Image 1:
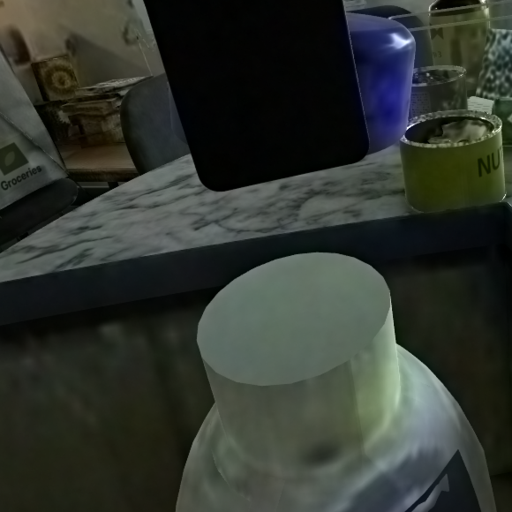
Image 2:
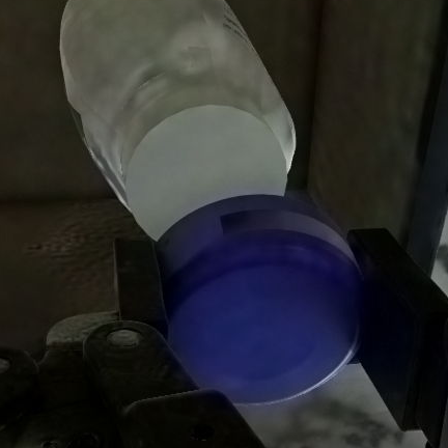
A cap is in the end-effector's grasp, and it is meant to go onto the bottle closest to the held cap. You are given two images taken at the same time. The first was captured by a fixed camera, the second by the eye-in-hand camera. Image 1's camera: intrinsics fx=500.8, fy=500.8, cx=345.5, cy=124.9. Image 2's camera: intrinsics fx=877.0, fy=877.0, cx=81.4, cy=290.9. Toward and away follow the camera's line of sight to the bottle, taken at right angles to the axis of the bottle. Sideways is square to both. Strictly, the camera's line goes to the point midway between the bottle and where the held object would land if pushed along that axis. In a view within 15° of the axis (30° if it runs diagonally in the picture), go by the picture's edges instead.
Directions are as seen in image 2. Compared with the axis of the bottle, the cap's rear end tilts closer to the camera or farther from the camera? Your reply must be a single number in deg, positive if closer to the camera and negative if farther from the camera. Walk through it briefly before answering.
If it were straight, the cap would be seen about 30° from end-on
It's seen about 40° from end-on
Its rear end leans 40 - 30 = 10° farther from the camera, so its leading end points closer to the camera
Answer: -10
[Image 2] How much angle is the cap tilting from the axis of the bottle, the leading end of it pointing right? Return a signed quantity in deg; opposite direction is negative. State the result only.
5
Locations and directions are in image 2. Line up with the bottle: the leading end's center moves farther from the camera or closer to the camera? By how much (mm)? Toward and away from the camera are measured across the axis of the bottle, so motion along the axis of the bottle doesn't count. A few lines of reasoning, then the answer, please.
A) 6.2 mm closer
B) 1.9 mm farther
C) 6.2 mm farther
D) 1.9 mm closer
Image 2: leading end at (244, 277), bottle at (206, 183)
Image 1: leading end at (291, 121), bottle at (294, 306)
Let g be the gap along the axis, d the offset away from image 2's camera, and s the offset to the right in image 2
s ≈ 0.3 mm
In image 2 it looks 19.6 mm out along the axis: 0.4 g + 0.92 d = 19.6
In image 1 it looks 29.1 mm out along the axis: 0.81 g + 0.13 d + 0.57 s = 29.1
Solving: g = 34.7 mm, d = 6.2 mm
Answer: A
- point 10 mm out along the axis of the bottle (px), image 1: (284, 260)
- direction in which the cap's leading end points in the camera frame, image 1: [-0.04, 0.95, 0.30]
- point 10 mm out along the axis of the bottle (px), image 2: (213, 200)
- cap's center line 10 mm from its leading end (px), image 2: (253, 311)
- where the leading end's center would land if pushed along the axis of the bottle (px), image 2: (216, 206)
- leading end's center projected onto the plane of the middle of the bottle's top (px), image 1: (324, 292)
